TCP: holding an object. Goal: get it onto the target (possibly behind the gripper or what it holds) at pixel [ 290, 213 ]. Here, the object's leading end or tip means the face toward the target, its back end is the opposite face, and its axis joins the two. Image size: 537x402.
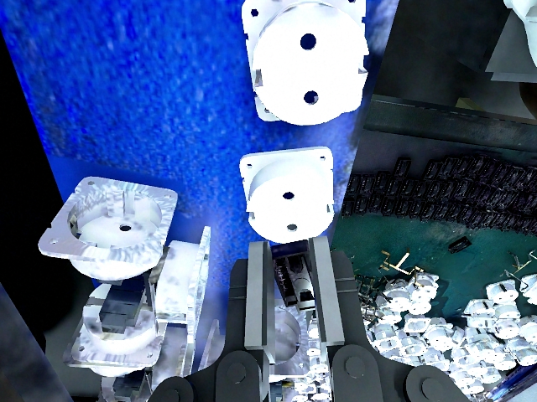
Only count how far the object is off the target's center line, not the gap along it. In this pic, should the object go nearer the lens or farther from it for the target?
Nearer
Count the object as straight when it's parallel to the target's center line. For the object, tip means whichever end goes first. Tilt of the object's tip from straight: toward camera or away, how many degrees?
Away, 4.9°
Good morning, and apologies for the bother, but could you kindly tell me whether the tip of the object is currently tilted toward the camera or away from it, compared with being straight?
Away
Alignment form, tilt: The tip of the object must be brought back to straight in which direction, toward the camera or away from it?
The tip must be brought back 4.9° toward the camera.
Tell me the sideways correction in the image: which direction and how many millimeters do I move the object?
Left, 1.5 mm
